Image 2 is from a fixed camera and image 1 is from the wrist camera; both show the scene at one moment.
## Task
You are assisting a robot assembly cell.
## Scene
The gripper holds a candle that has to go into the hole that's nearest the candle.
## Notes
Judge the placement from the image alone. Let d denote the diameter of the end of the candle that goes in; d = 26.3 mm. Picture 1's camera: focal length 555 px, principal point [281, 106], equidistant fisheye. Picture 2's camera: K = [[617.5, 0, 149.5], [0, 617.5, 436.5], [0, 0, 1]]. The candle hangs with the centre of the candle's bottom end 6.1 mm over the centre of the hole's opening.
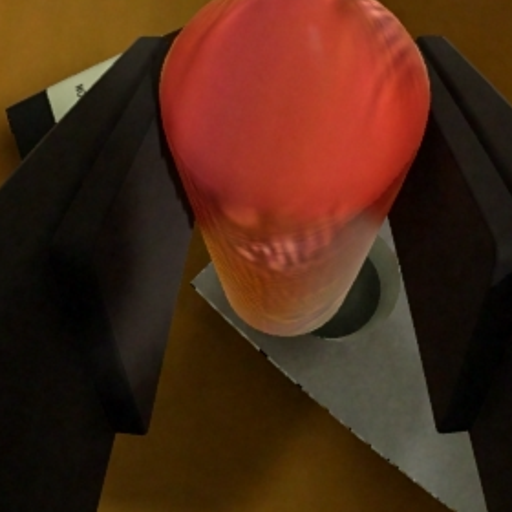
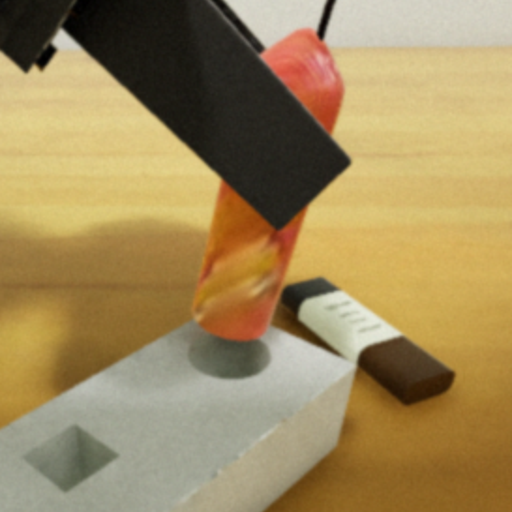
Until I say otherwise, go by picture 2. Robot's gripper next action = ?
Tilt the candle's tail end 10 degrees to the left, pivoting on its leading end. Move the candle 0.6 mm to the right and 11.9 mm nearer to the camera. Then guide it straight in.
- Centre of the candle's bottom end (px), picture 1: [285, 275]
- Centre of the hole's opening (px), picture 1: [340, 280]
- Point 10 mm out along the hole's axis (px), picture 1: [344, 276]
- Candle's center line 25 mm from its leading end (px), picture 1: [286, 237]
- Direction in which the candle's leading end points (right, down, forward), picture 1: [0.00, 0.54, 0.84]
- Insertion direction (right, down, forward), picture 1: [0.01, 0.39, 0.92]
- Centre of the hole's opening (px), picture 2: [229, 354]
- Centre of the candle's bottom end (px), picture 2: [230, 318]
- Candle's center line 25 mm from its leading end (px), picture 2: [249, 248]
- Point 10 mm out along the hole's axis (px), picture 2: [231, 327]
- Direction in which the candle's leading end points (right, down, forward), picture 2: [-0.15, 0.72, 0.67]
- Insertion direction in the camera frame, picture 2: [0.02, 0.74, 0.67]
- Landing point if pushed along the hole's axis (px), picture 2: [228, 334]
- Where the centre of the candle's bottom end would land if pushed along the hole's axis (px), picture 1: [285, 278]

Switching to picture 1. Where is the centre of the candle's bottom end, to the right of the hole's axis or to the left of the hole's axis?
Left

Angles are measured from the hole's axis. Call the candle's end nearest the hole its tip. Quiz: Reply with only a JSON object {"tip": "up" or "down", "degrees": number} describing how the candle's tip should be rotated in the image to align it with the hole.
{"tip": "up", "degrees": 10}
